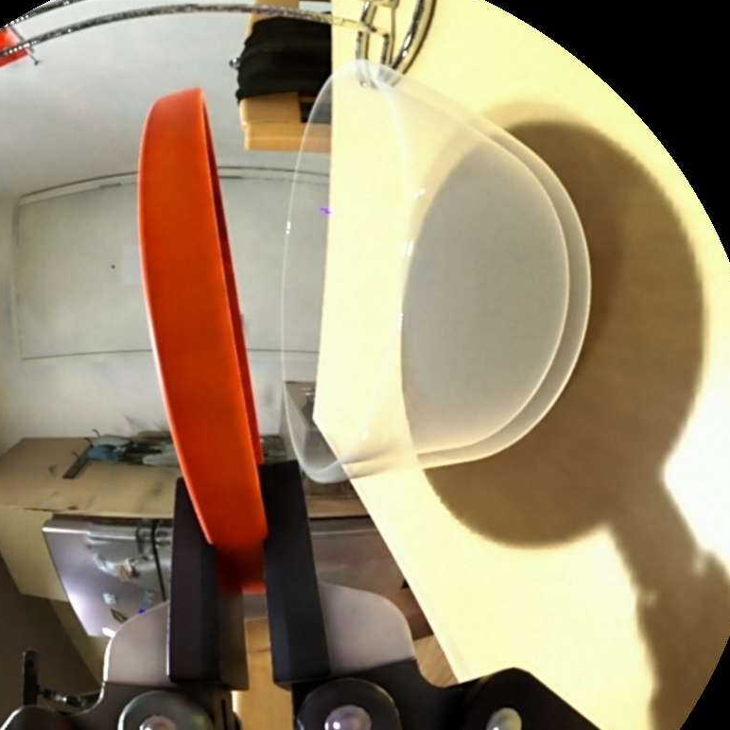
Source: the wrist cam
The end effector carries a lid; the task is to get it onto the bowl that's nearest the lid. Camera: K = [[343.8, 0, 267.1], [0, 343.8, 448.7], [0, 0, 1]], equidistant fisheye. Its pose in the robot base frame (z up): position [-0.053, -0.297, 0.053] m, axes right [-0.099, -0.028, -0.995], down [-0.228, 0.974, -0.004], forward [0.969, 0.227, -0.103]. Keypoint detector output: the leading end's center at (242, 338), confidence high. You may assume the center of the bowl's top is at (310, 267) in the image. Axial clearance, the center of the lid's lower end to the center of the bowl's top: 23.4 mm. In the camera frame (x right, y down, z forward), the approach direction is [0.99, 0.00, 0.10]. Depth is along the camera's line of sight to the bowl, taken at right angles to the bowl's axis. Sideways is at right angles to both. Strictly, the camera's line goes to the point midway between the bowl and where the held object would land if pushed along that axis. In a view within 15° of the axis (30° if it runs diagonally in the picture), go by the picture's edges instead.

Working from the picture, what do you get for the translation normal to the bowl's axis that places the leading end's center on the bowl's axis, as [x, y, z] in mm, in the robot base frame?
[3.4, -27.9, 0.0]
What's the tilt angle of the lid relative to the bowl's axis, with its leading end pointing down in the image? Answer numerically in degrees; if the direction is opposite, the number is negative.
-11
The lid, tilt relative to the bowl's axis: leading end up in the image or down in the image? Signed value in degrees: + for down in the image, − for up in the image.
-11
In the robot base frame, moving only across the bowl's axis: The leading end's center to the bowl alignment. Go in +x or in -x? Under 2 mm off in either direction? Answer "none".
+x
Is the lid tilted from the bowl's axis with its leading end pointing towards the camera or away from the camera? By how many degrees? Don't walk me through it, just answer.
towards, 1°
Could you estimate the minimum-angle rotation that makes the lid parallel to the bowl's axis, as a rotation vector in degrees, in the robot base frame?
[10, -3, 0]
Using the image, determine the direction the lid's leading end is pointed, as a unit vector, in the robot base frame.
[-0.05, -0.18, -0.98]
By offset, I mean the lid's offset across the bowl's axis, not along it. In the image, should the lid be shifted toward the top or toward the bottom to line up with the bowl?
Toward the top
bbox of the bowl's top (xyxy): [281, 57, 412, 481]
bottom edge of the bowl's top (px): (296, 458)
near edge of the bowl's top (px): (413, 233)
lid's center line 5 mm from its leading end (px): (228, 341)
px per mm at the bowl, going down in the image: 2.7
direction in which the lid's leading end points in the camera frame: [0.99, -0.16, 0.01]
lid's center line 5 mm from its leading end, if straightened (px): (227, 338)
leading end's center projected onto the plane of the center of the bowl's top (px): (311, 341)
